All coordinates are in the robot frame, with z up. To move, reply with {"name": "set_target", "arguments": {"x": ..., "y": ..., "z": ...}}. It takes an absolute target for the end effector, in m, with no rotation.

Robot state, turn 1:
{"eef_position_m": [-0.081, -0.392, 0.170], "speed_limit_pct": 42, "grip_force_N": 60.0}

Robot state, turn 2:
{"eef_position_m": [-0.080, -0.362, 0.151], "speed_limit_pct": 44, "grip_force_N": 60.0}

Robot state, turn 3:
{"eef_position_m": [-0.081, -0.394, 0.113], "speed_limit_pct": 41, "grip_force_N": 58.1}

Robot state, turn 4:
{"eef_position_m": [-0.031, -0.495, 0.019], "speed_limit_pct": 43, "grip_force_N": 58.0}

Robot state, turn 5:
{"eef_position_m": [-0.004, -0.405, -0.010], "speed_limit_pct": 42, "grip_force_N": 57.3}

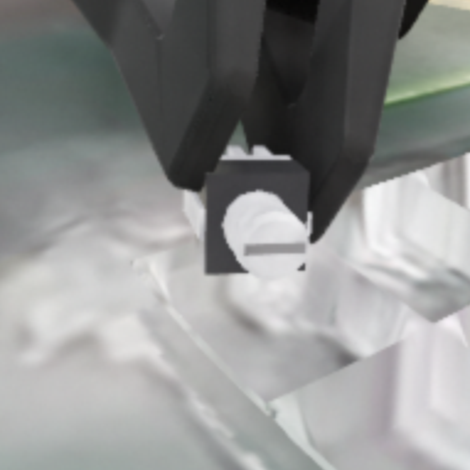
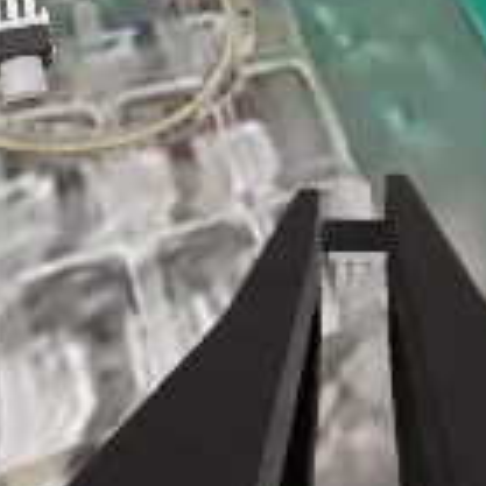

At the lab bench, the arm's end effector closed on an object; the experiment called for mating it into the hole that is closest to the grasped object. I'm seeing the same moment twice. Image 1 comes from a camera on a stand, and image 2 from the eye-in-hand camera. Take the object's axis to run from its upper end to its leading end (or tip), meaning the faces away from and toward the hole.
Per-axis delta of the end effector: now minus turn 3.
[0.077, -0.011, -0.123]
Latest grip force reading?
57.3 N
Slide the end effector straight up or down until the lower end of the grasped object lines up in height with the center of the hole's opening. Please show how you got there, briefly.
Now at [-0.004, -0.405, -0.010]
Move by [0.000, 0.000, -0.003]
x: -0.004 + 0.000 = -0.004
y: -0.405 + 0.000 = -0.405
z: -0.010 - 0.003 = -0.013
Final answer: {"name": "set_target", "arguments": {"x": -0.004, "y": -0.405, "z": -0.013}}
